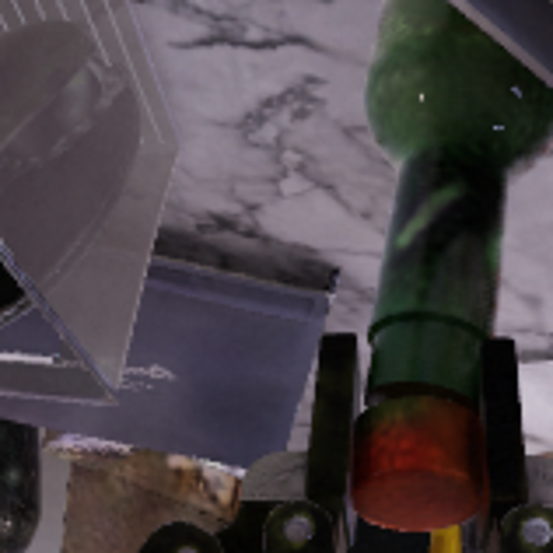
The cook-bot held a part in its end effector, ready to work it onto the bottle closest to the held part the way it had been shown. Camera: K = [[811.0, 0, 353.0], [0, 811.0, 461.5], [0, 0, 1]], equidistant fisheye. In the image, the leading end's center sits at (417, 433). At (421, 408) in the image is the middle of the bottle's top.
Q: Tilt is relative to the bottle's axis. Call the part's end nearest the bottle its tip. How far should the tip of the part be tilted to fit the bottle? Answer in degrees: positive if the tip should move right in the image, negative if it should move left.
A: +7°

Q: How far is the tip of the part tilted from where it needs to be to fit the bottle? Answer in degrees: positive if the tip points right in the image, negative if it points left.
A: -7°

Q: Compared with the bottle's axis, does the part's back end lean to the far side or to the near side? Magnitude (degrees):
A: Near side, 10°

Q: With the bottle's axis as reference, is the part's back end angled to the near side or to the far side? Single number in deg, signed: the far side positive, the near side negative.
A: -10

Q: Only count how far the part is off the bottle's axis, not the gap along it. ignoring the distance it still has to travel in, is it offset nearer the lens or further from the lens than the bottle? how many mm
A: further from the lens, 2.6 mm

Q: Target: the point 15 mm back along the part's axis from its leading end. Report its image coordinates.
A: (417, 502)

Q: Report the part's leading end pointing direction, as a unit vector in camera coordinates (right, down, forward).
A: [0.04, -0.87, 0.50]

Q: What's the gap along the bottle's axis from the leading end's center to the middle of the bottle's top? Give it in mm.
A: 4.0 mm

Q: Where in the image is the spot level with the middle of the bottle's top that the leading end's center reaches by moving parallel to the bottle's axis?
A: (420, 414)
